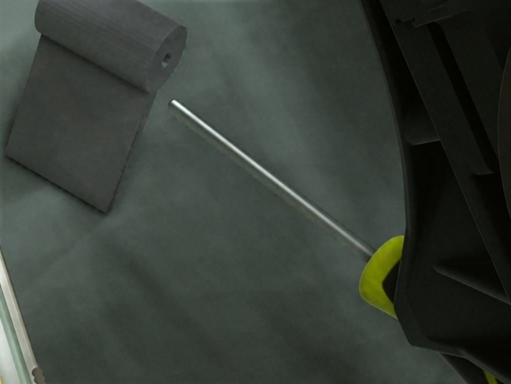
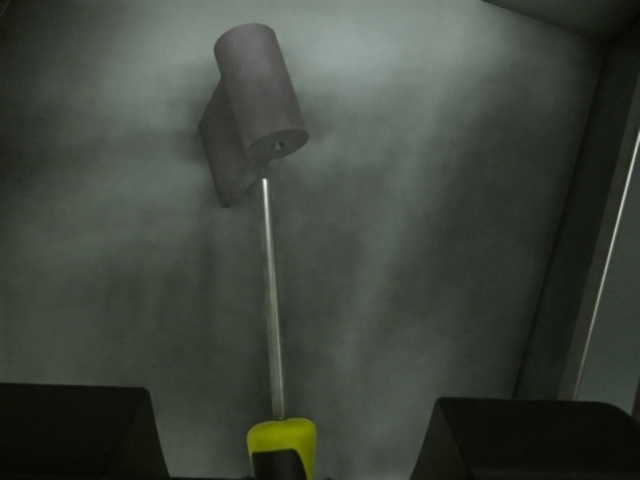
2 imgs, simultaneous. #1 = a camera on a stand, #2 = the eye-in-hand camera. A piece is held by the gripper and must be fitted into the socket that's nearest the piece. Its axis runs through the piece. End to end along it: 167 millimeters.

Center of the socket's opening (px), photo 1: (166, 59)
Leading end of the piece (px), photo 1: (171, 103)
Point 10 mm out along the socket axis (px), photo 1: (195, 75)
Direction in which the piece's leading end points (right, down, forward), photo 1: [-0.74, -0.56, 0.37]
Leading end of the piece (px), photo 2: (264, 179)
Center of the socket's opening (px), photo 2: (277, 145)
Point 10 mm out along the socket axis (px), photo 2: (286, 173)
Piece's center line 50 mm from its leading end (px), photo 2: (275, 325)
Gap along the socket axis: 7.1 mm
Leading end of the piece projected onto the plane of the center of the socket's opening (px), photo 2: (258, 160)
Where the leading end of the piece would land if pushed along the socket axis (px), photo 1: (150, 92)

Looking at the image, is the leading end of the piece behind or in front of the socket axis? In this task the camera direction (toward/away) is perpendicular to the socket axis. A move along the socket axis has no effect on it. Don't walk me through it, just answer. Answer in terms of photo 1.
Behind

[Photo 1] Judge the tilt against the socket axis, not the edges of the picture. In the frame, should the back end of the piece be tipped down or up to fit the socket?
up

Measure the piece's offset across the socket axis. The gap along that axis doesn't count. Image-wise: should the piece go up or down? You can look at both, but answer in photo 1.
Up

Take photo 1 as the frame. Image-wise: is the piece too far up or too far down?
Too far down

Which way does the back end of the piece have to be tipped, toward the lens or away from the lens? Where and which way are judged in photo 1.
Away from the lens

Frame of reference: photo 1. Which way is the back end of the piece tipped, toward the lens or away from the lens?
Toward the lens

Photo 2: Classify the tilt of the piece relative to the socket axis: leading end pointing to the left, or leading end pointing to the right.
Right

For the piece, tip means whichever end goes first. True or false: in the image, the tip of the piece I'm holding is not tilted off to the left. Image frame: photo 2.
True
